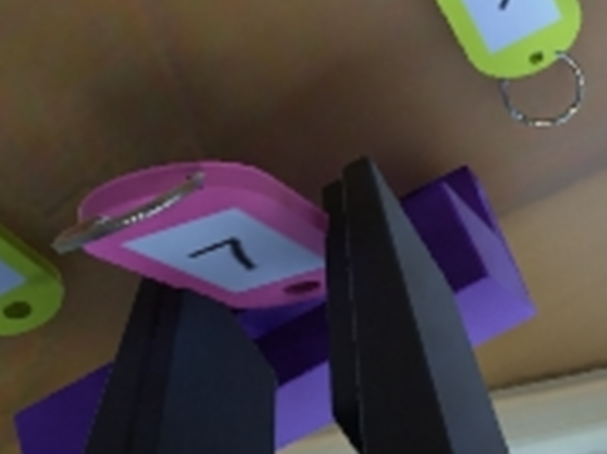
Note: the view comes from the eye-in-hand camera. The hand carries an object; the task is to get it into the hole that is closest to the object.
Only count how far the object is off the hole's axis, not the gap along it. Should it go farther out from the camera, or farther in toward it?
Farther out from the camera, 4.7 mm.

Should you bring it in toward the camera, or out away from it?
Out away from it

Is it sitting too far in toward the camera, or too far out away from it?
Too far in toward the camera

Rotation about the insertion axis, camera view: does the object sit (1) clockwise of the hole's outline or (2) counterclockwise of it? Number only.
1

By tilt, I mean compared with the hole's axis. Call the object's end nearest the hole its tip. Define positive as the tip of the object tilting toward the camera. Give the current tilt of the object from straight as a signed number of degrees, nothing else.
3

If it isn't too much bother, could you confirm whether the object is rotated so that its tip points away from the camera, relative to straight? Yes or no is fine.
No

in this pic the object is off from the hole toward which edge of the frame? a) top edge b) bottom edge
a

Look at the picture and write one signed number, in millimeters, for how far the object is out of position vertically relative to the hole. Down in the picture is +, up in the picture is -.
-2.5 mm

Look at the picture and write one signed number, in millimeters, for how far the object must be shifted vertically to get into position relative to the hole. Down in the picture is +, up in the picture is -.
+2.5 mm

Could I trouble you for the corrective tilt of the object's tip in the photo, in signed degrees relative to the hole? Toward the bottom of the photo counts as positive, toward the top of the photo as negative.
-2°
